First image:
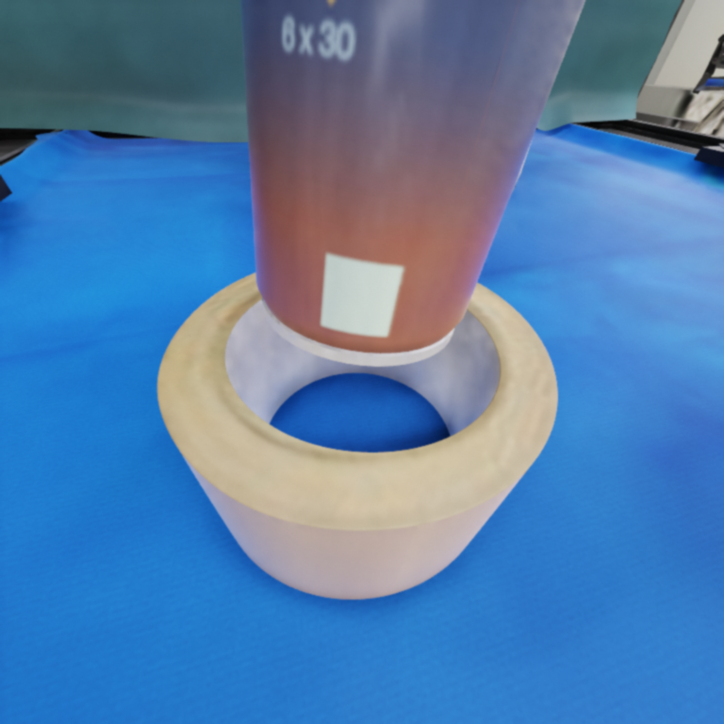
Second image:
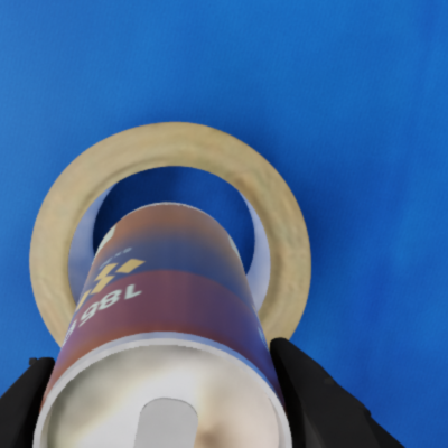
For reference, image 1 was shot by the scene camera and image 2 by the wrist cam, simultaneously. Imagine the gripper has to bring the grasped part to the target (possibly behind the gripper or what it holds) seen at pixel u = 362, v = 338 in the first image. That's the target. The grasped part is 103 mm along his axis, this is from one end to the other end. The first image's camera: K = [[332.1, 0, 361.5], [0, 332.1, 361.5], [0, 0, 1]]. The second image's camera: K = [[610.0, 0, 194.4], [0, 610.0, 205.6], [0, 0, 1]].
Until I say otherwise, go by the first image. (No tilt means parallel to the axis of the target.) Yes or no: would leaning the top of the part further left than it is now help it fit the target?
yes

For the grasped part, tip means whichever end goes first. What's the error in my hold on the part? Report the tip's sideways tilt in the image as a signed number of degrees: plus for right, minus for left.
-6°

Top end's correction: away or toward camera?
toward

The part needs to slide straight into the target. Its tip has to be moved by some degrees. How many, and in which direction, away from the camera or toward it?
6 degrees, away from the camera.

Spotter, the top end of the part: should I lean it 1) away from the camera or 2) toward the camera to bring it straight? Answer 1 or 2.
2

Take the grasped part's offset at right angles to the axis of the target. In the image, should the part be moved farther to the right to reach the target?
Yes

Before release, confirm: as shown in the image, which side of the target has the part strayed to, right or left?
Left

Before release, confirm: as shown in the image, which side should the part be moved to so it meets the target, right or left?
Right
